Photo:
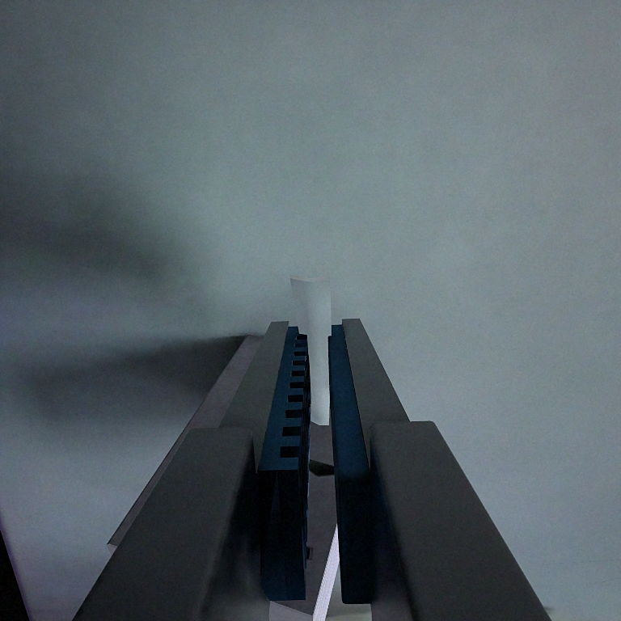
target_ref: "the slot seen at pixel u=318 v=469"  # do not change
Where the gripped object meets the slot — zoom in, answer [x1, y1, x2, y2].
[200, 290, 410, 500]
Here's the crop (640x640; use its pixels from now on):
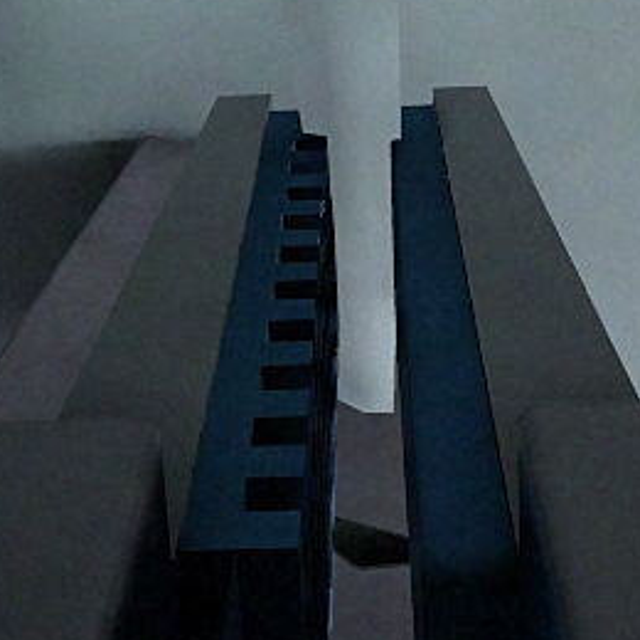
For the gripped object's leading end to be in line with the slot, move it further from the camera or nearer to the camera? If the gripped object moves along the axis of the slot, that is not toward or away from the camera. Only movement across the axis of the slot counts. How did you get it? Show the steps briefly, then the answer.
Leading end at (363, 403), slot at (361, 546)
Gap along the axis ≈ 7.7 mm
Pushed straight in, it lands at (360, 465)
Its miss has a component of 80.3 px further from the camera
Scale that way ≈ 10.55 px/mm
Offset = 80.3 / 10.55 = 7.6 mm
Final answer: Nearer
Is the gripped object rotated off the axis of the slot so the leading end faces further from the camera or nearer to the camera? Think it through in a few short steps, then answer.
If it were straight, the gripped object would be seen about 40° from end-on
It's seen about 28° from end-on
Its back end leans 40 - 28 = 12° nearer to the camera, so its leading end points further from the camera
Final answer: Further
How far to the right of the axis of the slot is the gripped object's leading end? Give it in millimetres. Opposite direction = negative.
-0.4
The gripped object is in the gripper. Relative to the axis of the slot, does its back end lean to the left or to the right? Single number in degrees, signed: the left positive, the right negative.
3
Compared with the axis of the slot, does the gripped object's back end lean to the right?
No
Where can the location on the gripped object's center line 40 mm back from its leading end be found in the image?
(339, 71)
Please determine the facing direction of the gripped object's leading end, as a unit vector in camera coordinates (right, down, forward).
[0.05, 0.66, 0.75]
